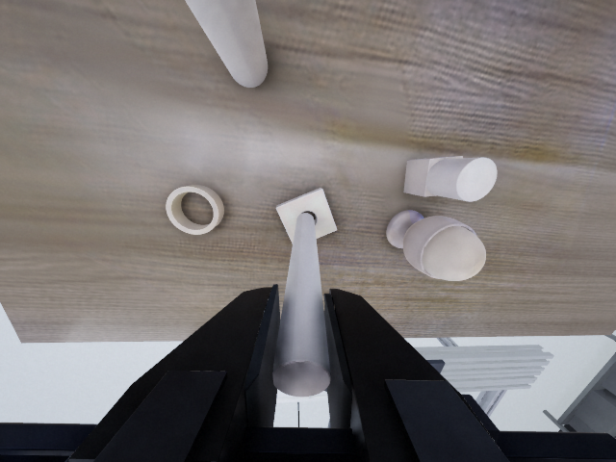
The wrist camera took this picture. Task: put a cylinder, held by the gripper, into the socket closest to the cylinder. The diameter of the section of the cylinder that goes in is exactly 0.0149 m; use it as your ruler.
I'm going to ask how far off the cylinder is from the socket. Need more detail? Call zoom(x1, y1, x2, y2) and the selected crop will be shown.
zoom(250, 160, 350, 260)
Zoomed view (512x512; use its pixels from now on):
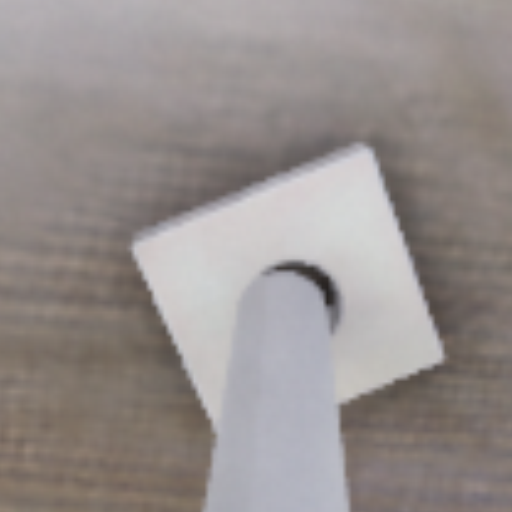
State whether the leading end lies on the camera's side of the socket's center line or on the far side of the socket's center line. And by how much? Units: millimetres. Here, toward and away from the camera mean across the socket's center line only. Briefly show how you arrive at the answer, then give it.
Leading end at (282, 314), socket at (294, 308)
Gap along the axis ≈ 17.1 mm
Pushed straight in, it lands at (273, 288)
Its miss has a component of 26.5 px towards the camera
Scale that way ≈ 5.33 px/mm
Offset = 26.5 / 5.33 = 5.0 mm
So: Camera's side, 5.0 mm
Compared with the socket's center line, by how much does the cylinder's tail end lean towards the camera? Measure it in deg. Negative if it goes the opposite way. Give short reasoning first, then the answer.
Leading end at (282, 314)
50 mm back along its center line: (272, 464)
If it were straight, that would be at (323, 436)
The difference has a component of 10.6 px away from the camera
At about 7.98 px/mm, that's 10.6 / 7.98 = 1.3 mm
Its tail end leans asin(1.3 / 50) = 1° that way, so its leading end points towards the camera
So: -1
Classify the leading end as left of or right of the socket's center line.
Left
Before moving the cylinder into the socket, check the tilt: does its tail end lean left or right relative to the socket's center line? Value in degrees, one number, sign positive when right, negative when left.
-7
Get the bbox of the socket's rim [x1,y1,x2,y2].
[247, 262, 340, 353]
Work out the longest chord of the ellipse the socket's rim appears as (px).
95 px
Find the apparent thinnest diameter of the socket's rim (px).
90 px
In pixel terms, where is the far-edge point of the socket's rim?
(309, 351)
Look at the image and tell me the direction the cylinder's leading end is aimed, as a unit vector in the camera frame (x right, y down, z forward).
[0.01, -0.39, 0.92]
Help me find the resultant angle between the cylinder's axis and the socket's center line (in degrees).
8°
